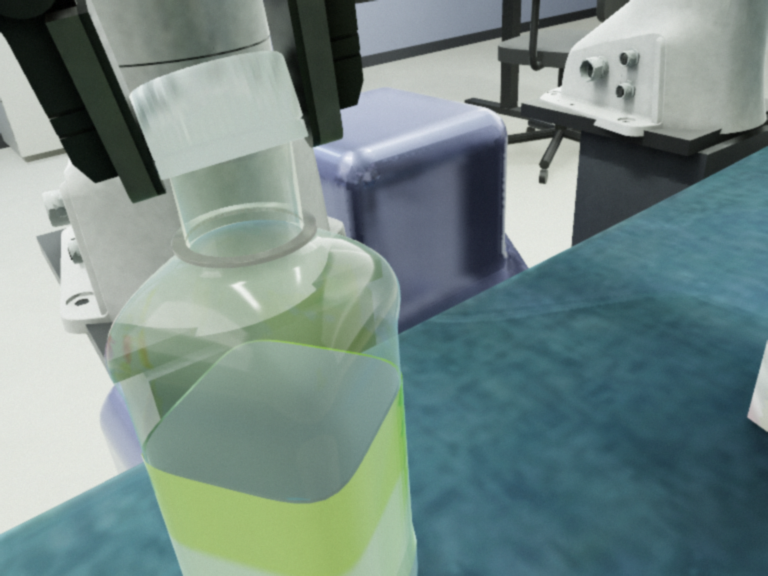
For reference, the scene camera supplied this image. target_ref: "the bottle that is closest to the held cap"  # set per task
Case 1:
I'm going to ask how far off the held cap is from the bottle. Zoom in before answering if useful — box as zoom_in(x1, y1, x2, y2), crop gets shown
zoom_in(80, 0, 390, 310)
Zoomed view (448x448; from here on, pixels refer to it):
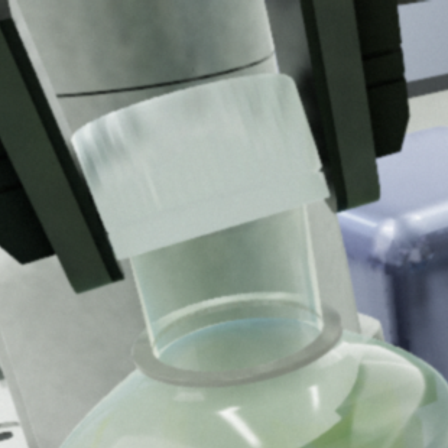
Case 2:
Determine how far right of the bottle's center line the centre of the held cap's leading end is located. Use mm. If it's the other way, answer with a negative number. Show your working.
Lower end at (224, 228), bottle at (238, 331)
Gap along the axis ≈ 16.3 mm
Pushed straight on, it lands at (244, 331)
Its miss has a component of 5.8 px right
Scale that way ≈ 6.65 px/mm
Offset = 5.8 / 6.65 = 0.9 mm
Answer: 0.9
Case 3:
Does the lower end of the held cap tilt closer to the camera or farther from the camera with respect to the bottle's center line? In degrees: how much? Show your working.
If it were straight, the held cap would be seen about 73° from end-on
It's seen about 90° from end-on
Its top leans 90 - 73 = 17° farther from the camera, so its lower end points closer to the camera
Answer: closer, 17°
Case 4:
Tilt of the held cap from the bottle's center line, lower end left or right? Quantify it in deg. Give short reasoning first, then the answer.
Lower end at (224, 228)
10 mm back along its center line: (201, 159)
If it were straight, that would be at (211, 158)
The difference has a component of 10.6 px left
At about 7.27 px/mm, that's 10.6 / 7.27 = 1.5 mm
Its top leans asin(1.5 / 10) = 9° that way, so its lower end points right
Answer: right, 9°
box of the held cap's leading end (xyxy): [115, 196, 330, 261]
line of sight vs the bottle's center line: 67°
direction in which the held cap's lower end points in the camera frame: [0.28, 0.93, 0.25]
